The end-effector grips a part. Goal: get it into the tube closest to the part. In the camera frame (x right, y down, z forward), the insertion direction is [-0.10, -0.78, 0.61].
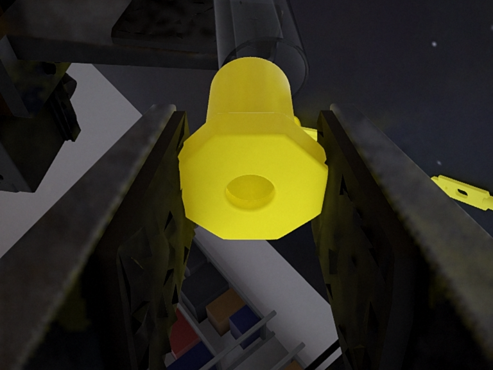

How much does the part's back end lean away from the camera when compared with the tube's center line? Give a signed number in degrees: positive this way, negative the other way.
-8

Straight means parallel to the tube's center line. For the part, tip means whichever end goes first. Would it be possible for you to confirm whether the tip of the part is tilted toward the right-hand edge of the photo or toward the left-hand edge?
It is tilted toward the right-hand edge.

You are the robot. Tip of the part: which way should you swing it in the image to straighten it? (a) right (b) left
b

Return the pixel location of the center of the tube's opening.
(264, 77)

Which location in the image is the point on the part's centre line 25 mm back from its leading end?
(250, 178)

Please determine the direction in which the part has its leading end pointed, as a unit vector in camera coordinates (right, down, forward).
[0.01, -0.70, 0.71]

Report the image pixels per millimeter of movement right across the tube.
4.8

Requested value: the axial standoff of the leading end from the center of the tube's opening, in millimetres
4 mm

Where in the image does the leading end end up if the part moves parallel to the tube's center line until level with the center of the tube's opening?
(248, 79)
